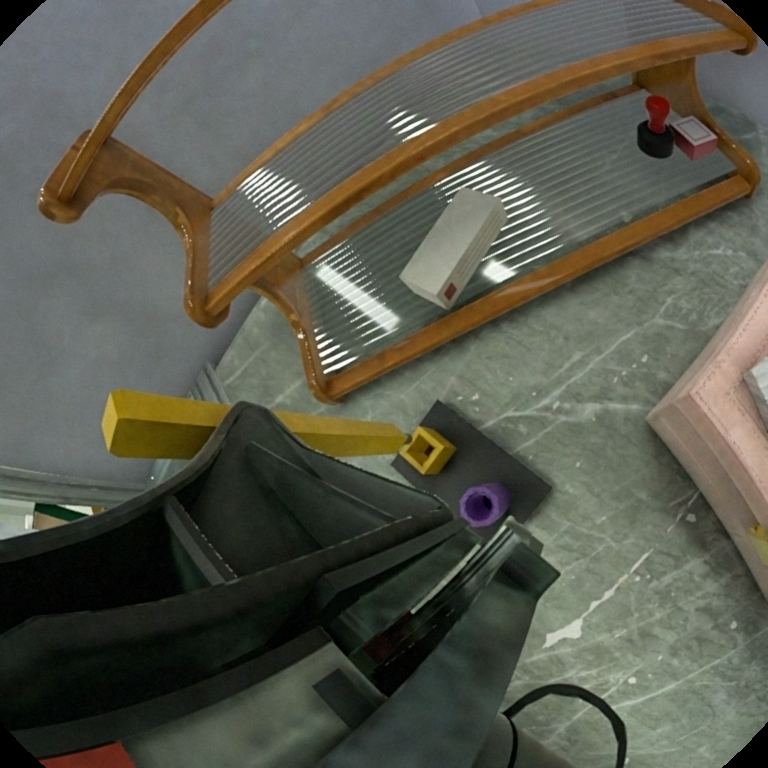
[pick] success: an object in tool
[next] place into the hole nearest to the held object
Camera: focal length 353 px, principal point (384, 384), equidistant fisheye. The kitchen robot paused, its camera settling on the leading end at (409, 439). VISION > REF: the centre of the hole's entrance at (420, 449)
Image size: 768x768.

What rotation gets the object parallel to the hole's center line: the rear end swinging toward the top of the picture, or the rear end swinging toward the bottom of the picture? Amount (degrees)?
4° up

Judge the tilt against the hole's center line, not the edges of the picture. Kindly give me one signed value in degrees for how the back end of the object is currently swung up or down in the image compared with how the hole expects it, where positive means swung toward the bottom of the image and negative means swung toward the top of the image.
+4°

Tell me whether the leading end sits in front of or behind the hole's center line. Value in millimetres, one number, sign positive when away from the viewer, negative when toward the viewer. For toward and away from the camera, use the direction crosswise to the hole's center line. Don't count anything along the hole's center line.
0.4

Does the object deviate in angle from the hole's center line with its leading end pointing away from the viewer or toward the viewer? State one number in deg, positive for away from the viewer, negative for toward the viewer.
1
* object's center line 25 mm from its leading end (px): (392, 438)
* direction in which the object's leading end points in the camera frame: [0.49, 0.14, 0.86]
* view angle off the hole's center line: 24°
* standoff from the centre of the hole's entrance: 21.7 mm
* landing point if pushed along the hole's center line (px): (421, 441)
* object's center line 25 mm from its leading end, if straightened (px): (392, 436)
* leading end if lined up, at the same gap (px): (408, 448)
